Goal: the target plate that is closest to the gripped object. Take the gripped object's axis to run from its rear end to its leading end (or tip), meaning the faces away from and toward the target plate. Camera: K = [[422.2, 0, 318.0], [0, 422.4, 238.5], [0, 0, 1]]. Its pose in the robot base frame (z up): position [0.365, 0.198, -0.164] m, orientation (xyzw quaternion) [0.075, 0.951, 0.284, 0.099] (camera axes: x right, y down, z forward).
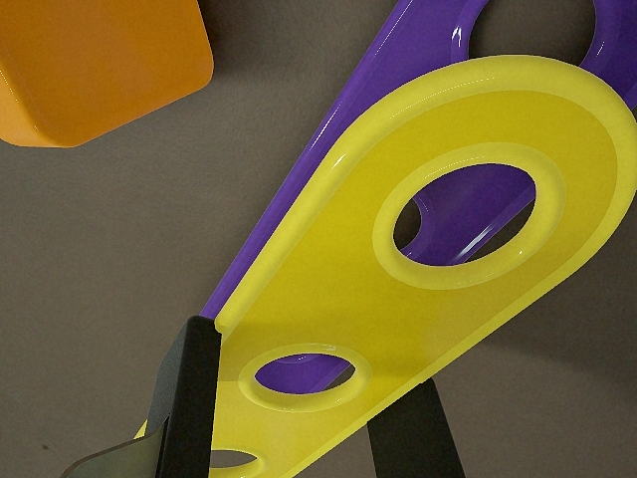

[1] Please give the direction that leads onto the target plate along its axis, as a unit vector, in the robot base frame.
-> [0.00, 0.00, -1.00]

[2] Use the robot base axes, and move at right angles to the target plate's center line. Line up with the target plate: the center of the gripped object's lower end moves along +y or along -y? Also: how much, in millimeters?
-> 0.7 mm +y

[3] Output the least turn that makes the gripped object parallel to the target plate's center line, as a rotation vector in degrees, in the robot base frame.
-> [11, 11, 0]

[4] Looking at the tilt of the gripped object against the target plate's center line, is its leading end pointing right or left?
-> Left

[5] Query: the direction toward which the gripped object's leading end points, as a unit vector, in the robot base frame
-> [0.18, -0.19, -0.97]

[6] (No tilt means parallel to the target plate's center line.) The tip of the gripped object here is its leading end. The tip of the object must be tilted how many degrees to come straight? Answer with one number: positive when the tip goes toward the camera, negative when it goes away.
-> -7°

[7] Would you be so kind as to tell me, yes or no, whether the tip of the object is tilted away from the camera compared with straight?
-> No

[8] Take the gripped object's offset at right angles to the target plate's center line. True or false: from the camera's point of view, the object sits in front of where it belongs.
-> True

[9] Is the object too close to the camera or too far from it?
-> Too close
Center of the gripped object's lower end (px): [305, 367]
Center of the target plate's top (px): [323, 286]
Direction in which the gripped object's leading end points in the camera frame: [-0.08, -0.67, 0.73]
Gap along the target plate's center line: 30.1 mm
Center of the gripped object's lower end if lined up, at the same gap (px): [306, 369]
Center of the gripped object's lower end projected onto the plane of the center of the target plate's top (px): [322, 284]
